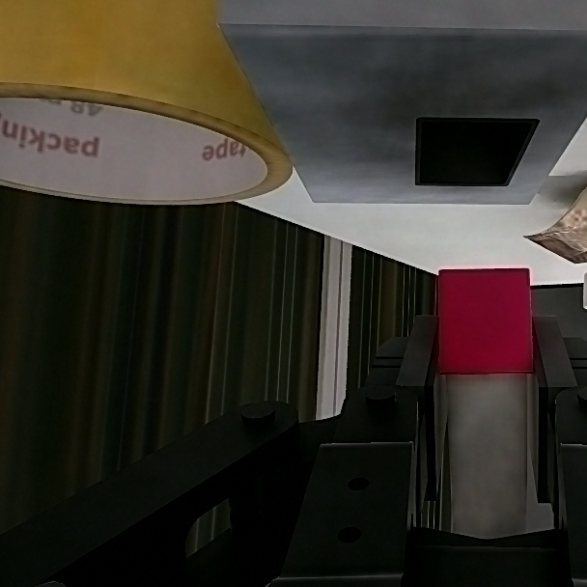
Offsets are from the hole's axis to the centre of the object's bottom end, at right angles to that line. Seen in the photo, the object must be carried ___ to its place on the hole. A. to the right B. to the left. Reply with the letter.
B
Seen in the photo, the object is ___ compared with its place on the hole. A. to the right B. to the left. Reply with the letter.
A
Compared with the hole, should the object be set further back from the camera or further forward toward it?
Further forward
